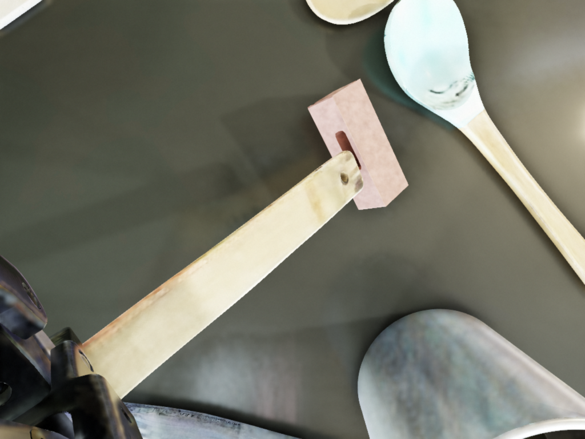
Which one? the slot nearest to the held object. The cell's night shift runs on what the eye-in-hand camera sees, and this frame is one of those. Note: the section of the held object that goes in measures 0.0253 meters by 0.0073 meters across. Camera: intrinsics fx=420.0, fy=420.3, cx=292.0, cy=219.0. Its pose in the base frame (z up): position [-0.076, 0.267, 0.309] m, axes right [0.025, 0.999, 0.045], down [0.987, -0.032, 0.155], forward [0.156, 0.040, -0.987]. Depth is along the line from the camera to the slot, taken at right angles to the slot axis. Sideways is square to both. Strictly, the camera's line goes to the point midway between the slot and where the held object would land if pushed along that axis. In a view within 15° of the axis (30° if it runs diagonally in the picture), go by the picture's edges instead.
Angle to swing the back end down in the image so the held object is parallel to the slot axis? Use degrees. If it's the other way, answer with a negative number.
0
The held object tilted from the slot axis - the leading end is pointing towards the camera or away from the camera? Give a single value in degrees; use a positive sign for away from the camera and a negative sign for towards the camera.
+10
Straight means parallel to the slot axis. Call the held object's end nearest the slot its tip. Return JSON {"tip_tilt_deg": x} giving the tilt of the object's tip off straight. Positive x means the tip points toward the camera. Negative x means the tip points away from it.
{"tip_tilt_deg": -10}
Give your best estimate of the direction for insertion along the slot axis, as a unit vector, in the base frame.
[-0.43, 0.70, -0.57]
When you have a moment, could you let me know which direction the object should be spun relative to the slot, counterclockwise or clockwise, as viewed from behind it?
Counterclockwise
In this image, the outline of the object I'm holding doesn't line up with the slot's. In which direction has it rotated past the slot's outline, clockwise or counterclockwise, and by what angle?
Clockwise, 3°.
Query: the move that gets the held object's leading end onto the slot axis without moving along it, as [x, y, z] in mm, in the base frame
[-5.5, -8.4, -6.1]
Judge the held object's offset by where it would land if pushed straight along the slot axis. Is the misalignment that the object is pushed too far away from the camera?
No
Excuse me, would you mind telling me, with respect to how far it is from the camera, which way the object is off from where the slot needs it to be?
Too near the camera
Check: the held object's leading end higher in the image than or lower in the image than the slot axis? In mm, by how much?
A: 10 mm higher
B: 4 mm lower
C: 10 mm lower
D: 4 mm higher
C
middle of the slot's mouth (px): [348, 151]
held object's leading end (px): [355, 168]
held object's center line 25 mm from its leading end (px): [332, 186]
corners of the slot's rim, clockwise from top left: [333, 133], [343, 129], [363, 169], [352, 172]
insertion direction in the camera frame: [0.66, -0.53, 0.53]
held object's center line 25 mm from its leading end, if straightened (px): [328, 189]
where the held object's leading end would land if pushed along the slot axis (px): [364, 160]
